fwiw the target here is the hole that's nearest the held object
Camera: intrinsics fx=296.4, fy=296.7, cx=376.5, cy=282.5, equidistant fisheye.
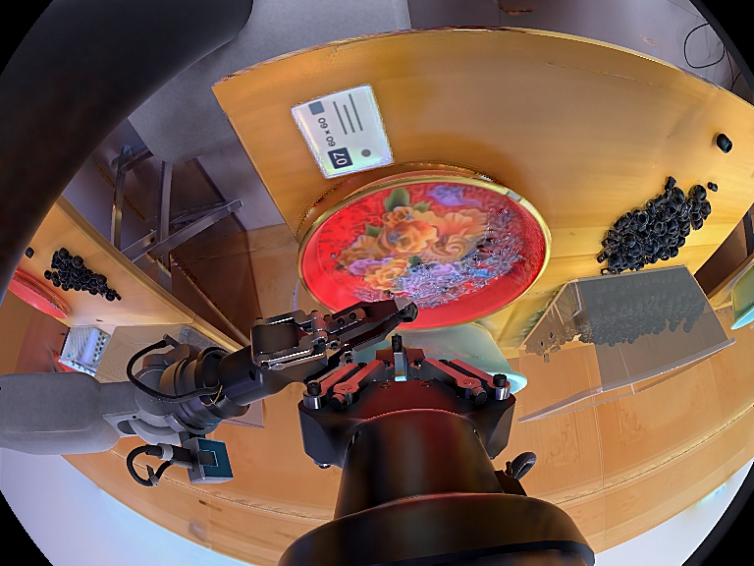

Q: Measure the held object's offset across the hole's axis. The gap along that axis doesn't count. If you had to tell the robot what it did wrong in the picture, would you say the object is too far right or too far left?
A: I'd say it's too far left.
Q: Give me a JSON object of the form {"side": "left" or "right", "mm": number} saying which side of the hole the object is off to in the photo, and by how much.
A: {"side": "left", "mm": 8.8}
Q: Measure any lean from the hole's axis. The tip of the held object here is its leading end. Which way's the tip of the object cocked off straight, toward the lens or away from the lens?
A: Toward
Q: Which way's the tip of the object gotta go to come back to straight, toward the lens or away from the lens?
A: Away
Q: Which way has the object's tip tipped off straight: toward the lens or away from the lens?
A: Toward the lens, by 13°.
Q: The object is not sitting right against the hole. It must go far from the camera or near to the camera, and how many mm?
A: Near to the camera, by 9.8 mm.
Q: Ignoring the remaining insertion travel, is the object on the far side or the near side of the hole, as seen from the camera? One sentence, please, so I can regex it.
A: It is on the far side.
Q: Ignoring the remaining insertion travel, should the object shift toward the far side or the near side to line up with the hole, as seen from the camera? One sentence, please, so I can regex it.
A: It should shift toward the near side.
